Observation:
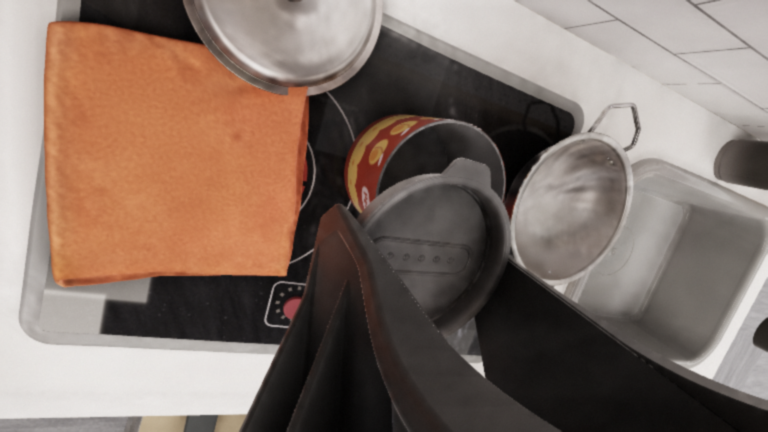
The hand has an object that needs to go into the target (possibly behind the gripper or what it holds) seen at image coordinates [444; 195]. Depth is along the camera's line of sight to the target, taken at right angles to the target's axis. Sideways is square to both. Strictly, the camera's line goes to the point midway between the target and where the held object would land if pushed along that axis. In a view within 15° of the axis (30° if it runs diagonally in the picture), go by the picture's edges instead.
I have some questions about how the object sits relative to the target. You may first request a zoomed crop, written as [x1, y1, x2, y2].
[190, 2, 620, 432]
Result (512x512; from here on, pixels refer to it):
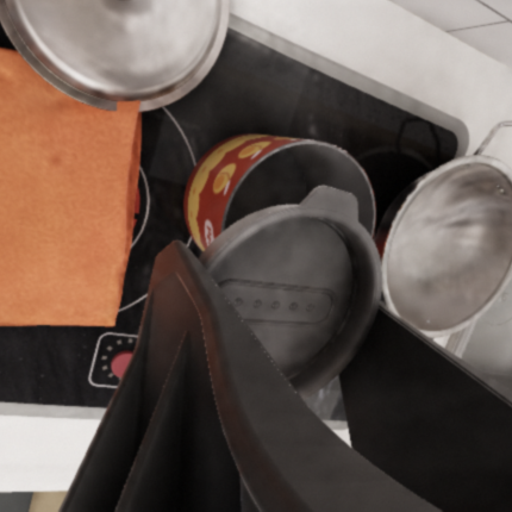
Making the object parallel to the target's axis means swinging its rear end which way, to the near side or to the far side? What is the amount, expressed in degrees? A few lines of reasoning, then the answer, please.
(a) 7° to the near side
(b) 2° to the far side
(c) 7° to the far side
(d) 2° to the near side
Leading end at (273, 302)
10 mm back along its center line: (291, 318)
If it were straight, that would be at (288, 316)
The difference has a component of 3.5 px to the far side
At about 2.9 px/mm, that's 3.5 / 2.9 = 1.2 mm
Its rear end leans asin(1.2 / 10) = 7° that way, so its leading end points to the near side
Final answer: a
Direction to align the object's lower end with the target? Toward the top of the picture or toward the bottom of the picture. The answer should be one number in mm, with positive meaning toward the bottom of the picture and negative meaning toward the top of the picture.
-25.4
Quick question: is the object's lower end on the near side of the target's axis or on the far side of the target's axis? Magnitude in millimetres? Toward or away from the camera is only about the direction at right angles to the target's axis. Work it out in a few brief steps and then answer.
Leading end at (273, 302), target at (303, 230)
Gap along the axis ≈ 31.3 mm
Pushed straight in, it lands at (236, 268)
Its miss has a component of 33.7 px to the near side
Scale that way ≈ 2.36 px/mm
Offset = 33.7 / 2.36 = 14.3 mm
Final answer: Near side, 14.3 mm
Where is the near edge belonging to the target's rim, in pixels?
(240, 184)
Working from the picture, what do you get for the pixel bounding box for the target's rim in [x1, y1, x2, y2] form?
[224, 144, 373, 307]
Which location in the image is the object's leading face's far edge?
(333, 336)
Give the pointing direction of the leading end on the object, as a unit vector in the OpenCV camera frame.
[-0.42, -0.37, 0.83]
